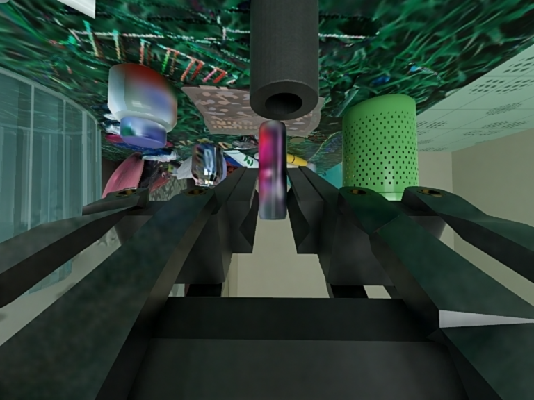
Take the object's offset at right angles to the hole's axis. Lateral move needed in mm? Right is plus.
6.6 mm
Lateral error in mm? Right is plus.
-6.6 mm
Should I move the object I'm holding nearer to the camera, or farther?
I should move it nearer.
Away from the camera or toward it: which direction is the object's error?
Away from the camera.
